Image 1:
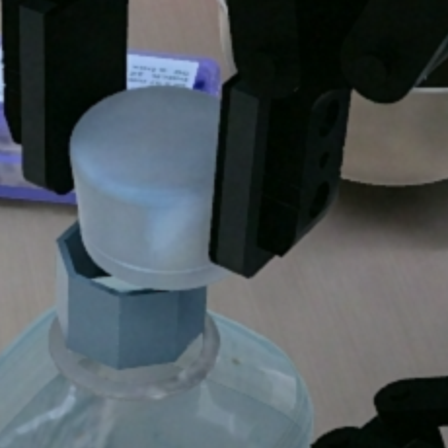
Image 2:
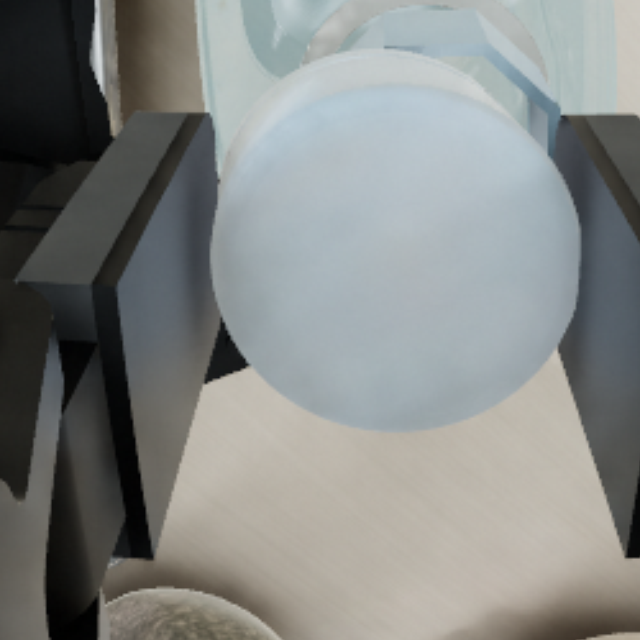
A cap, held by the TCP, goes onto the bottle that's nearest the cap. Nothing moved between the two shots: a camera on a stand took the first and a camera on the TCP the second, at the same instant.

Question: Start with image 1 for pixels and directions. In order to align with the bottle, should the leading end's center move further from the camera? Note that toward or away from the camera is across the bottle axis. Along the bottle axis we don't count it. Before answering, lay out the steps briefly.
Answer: Image 1: leading end at [171, 228], bottle at [133, 248]
Image 2: leading end at [377, 205], bottle at [439, 162]
Let g be the gap along the axis, d the offset away from image 1's camera, and s the offset to the right in image 1
s ≈ 6.7 mm
In image 1 it looks 3.8 mm out along the axis: 0.78 g + 0.62 d - 0.01 s = 3.8
In image 2 it looks 3.4 mm out along the axis: 0.35 g + 0.86 d + 0.38 s = 3.4
Solving: g = 6.2 mm, d = -1.5 mm
So: yes

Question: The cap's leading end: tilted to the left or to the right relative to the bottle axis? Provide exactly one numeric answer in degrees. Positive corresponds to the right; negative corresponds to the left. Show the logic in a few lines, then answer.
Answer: Leading end at [171, 228]
20 mm back along its center line: [170, 140]
If it were straight, that would be at [176, 135]
The difference has a component of 6.6 px to the left
At about 5.89 px/mm, that's 6.6 / 5.89 = 1.1 mm
Its rear end leans asin(1.1 / 20) = 3° that way, so its leading end points to the right
So: 3

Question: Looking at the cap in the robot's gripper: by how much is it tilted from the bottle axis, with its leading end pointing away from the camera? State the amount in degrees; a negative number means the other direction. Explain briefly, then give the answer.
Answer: If it were straight, the cap would be seen about 52° from end-on
It's seen about 48° from end-on
Its rear end leans 52 - 48 = 4° nearer to the camera, so its leading end points further from the camera
So: 4

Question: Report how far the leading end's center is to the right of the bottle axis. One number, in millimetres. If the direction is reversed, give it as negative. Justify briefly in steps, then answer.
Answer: Leading end at [171, 228], bottle at [133, 248]
Gap along the axis ≈ 6.1 mm
Pushed straight on, it lands at [170, 255]
Its miss has a component of 37.4 px to the right
Scale that way ≈ 5.59 px/mm
Offset = 37.4 / 5.59 = 6.7 mm
So: 6.7
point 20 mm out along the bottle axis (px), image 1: [136, 157]
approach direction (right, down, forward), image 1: [-0.05, 0.81, 0.59]
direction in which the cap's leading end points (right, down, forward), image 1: [0.00, 0.76, 0.65]
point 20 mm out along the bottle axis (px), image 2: [450, 241]
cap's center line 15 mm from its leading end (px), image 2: [377, 256]
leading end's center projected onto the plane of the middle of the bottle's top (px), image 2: [378, 183]

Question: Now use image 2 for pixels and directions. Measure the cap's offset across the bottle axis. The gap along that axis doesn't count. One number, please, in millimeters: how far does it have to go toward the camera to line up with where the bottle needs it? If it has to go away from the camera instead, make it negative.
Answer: +1.9 mm
